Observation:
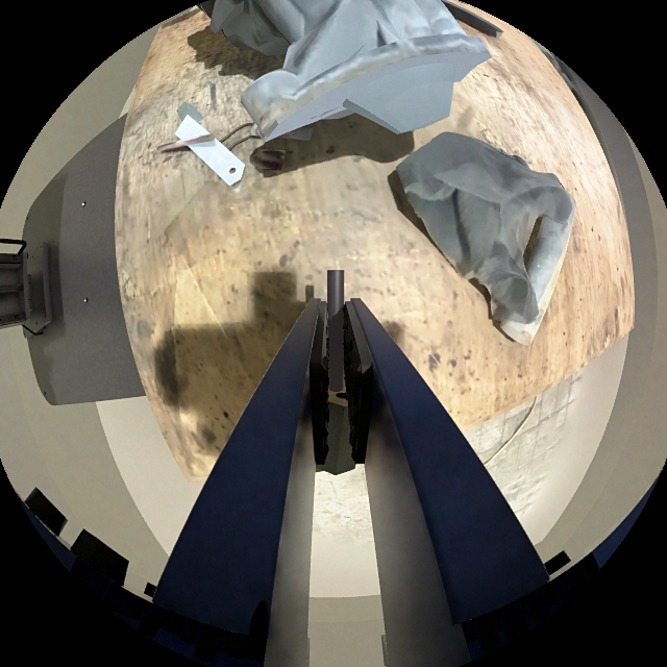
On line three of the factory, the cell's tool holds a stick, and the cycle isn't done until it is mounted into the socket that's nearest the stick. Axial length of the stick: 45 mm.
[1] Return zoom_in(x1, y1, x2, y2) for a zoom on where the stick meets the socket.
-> zoom_in(260, 320, 380, 440)
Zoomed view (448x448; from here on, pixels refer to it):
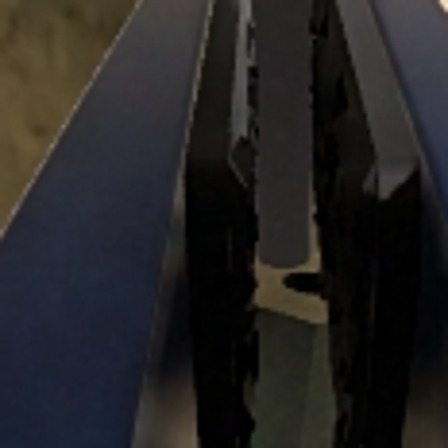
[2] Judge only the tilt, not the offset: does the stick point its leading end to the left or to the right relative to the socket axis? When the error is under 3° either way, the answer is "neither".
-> Right
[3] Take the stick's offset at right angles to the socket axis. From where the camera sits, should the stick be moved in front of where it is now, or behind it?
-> behind
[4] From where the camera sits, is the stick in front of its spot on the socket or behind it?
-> in front
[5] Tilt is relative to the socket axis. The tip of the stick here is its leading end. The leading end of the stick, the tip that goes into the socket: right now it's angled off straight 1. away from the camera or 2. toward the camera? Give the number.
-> 1
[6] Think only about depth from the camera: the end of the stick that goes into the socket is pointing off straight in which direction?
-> Away from the camera
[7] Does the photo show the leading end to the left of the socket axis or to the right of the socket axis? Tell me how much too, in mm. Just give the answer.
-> 3.2 mm left
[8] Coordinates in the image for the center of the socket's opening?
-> [309, 282]
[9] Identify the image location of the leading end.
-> [283, 255]
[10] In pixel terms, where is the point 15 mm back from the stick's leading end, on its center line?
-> [283, 122]
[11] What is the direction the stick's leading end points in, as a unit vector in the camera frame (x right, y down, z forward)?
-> [0.01, 0.96, 0.28]
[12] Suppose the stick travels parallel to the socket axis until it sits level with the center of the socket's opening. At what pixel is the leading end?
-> [279, 295]
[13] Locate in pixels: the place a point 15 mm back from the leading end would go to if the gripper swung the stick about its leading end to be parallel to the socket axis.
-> [298, 117]
